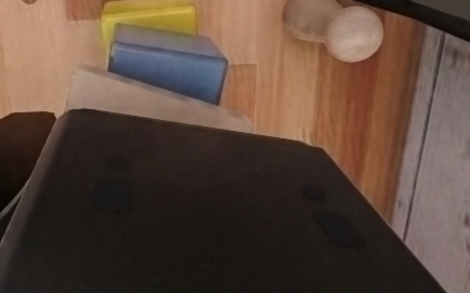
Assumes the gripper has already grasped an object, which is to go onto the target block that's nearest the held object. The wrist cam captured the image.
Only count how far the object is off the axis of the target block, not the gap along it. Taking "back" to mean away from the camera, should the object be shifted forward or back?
back
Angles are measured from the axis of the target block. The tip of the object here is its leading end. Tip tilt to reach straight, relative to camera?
6.9° toward the camera.
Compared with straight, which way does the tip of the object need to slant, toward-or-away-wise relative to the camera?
Toward the camera
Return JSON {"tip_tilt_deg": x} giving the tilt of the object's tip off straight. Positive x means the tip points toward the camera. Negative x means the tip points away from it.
{"tip_tilt_deg": -6.9}
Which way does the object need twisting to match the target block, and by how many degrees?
Counterclockwise, 7.0°
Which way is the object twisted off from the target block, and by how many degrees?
Clockwise, 7.0°
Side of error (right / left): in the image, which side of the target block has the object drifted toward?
Left
